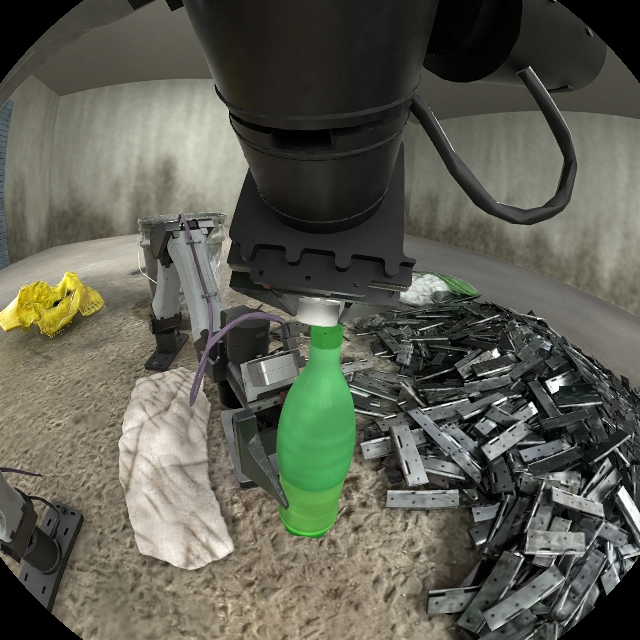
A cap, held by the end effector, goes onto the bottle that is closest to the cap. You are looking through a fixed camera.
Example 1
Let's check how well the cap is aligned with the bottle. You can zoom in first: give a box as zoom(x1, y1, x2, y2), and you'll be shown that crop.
zoom(290, 260, 400, 370)
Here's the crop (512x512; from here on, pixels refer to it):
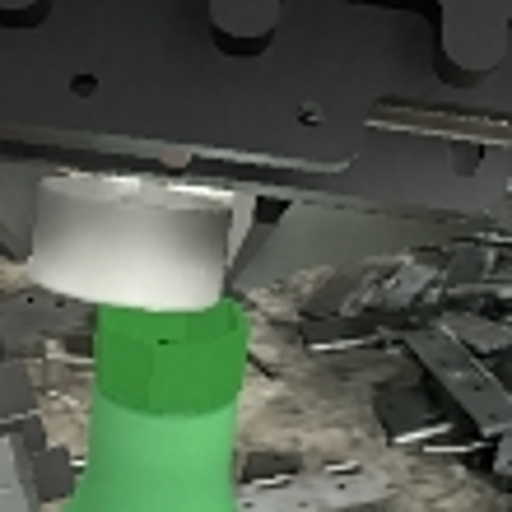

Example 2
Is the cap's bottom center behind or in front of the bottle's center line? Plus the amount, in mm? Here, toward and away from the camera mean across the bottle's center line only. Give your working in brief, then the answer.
Bottom at [122, 288], bottle at [173, 313]
Gap along the axis ≈ 5.1 mm
Pushed straight on, it lands at [119, 319]
Its miss has a component of 9.8 px toward the viewer
Scale that way ≈ 2.67 px/mm
Offset = 9.8 / 2.67 = 3.7 mm
So: 3.7 mm in front

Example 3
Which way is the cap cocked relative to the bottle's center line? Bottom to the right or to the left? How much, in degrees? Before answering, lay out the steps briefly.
Bottom at [122, 288]
10 mm back along its center line: [131, 224]
If it were straight, that would be at [126, 228]
The difference has a component of 4.1 px to the right
At about 6.61 px/mm, that's 4.1 / 6.61 = 0.6 mm
Its top leans asin(0.6 / 10) = 3° that way, so its bottom points to the left
So: 3 deg left

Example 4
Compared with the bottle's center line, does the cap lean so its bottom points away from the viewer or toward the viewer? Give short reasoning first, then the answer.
If it were straight, the cap would be seen about 67° from end-on
It's seen about 80° from end-on
Its top leans 80 - 67 = 13° away from the viewer, so its bottom points toward the viewer
So: toward

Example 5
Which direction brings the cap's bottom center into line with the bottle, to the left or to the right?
right

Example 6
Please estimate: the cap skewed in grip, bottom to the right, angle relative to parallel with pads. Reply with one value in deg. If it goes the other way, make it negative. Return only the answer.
-1
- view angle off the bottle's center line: 66 deg
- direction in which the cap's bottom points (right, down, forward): [-0.14, 0.98, 0.17]
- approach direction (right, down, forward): [-0.07, 0.92, 0.39]
